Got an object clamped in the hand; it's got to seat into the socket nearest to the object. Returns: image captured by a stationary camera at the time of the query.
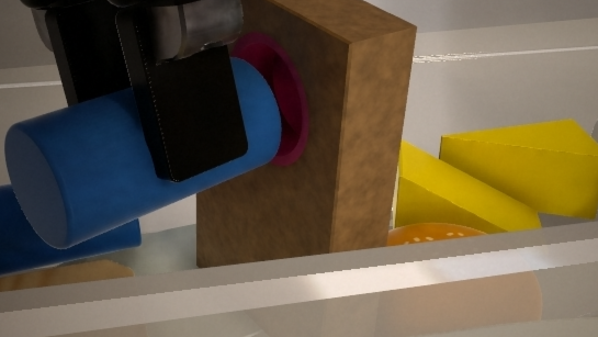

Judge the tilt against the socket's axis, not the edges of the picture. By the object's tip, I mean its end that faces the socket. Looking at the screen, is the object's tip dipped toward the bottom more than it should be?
No

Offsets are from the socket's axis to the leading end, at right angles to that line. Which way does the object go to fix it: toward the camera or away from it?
Toward the camera, 1.9 mm.

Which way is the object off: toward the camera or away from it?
Away from the camera, 1.9 mm.

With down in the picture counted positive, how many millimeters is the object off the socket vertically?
1.2 mm

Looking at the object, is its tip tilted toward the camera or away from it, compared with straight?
away
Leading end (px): (246, 110)
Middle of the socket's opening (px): (266, 100)
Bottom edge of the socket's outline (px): (282, 156)
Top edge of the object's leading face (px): (227, 57)
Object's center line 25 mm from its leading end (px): (164, 141)
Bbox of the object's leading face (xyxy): [212, 56, 283, 163]
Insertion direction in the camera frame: [0.77, -0.28, 0.58]
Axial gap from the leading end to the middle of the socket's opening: 5.5 mm
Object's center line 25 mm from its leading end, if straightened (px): (159, 136)
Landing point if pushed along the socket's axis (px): (264, 105)
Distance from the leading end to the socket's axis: 2.2 mm
